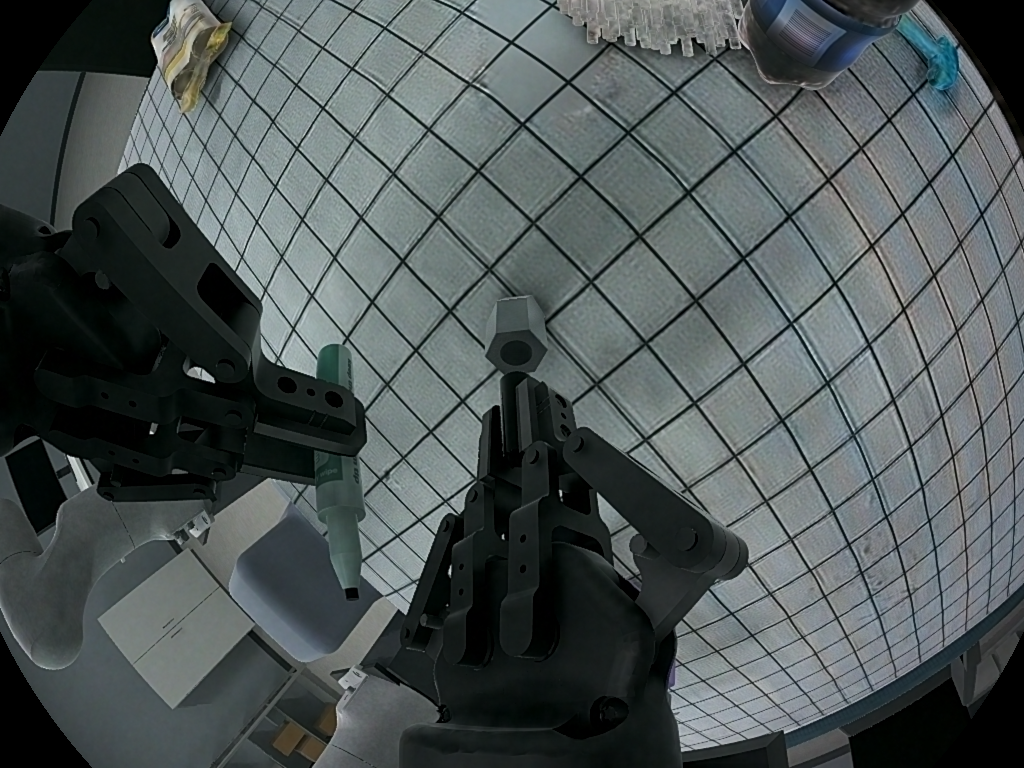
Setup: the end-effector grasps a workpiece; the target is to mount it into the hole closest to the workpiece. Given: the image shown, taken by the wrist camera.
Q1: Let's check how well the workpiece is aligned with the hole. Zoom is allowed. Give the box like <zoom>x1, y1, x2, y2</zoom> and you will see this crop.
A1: <zoom>370, 300, 600, 530</zoom>
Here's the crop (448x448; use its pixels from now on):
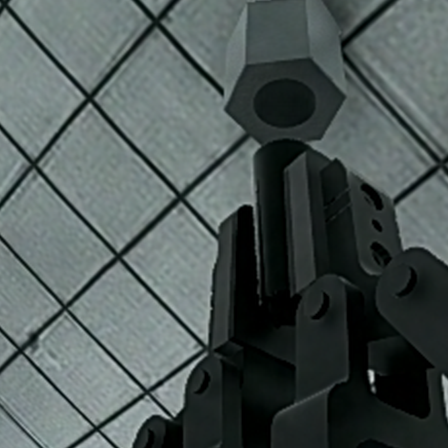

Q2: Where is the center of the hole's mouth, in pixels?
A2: (284, 104)

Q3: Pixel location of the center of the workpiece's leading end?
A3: (284, 162)

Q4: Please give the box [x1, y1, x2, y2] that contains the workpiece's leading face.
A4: [251, 137, 318, 186]

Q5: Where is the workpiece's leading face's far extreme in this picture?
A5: (285, 186)

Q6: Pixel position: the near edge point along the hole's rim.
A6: (284, 78)

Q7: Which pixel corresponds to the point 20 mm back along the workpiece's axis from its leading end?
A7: (289, 226)

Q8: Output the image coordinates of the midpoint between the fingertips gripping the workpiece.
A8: (297, 226)

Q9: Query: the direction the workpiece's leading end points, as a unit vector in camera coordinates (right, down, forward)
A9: [-0.04, -0.69, 0.72]

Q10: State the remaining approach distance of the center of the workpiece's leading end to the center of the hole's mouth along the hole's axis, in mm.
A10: 24.8 mm

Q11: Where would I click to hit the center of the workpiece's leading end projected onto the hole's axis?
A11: (287, 169)

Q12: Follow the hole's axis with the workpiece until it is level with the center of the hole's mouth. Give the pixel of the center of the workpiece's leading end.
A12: (282, 97)

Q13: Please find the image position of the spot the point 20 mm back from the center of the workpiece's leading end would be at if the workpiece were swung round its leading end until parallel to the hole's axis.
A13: (286, 226)

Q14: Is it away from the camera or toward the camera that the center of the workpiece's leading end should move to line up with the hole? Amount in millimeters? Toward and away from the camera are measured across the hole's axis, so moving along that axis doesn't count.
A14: Away, 2.3 mm

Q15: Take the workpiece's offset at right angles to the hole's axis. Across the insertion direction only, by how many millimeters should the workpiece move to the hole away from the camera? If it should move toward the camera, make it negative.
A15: +2.3 mm

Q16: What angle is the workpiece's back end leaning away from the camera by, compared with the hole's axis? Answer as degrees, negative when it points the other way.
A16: 1
